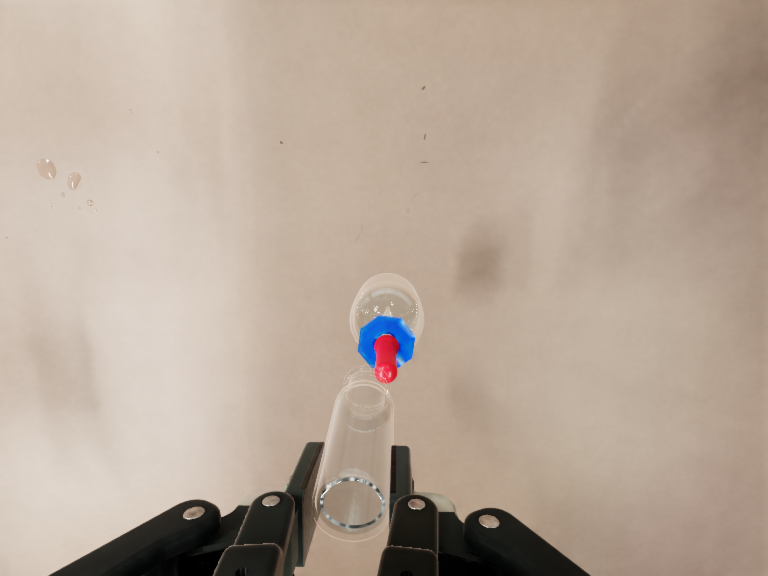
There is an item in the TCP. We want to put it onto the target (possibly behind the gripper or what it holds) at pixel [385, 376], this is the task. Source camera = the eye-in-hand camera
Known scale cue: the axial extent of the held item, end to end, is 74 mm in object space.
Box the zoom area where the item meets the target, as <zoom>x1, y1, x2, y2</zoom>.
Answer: <zoom>320, 330, 420, 430</zoom>
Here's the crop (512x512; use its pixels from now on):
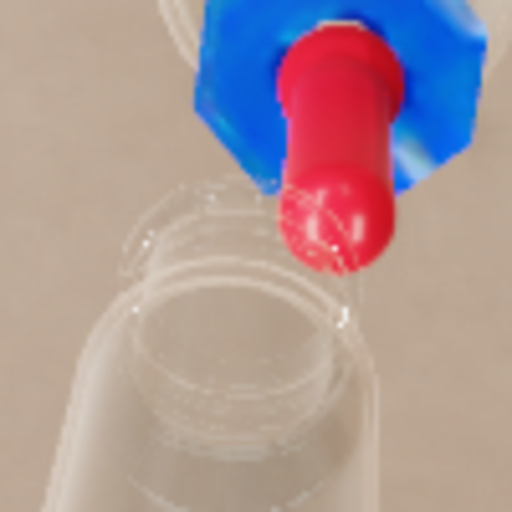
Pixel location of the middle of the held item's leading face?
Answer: (241, 277)
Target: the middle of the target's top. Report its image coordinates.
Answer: (336, 236)
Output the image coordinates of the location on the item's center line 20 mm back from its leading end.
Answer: (225, 404)
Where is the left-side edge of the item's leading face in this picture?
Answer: (121, 268)
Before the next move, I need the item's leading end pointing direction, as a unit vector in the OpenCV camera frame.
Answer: [0.03, -0.32, 0.95]
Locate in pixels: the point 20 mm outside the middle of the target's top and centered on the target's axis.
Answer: (334, 331)
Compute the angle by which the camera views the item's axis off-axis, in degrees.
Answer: 33
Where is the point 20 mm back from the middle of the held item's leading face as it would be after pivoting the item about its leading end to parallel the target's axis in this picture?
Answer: (227, 385)
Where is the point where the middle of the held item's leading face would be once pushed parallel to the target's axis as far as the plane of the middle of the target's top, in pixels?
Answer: (250, 205)
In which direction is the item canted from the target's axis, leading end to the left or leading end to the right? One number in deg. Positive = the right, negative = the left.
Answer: 0
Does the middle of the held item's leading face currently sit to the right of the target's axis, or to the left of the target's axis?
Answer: Left
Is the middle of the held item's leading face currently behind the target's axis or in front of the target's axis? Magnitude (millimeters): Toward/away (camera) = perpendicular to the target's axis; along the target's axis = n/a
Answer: 3 mm in front
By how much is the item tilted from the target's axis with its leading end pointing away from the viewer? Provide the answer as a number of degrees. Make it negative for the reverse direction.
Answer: -6
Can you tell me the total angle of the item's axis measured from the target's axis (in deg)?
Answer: 6
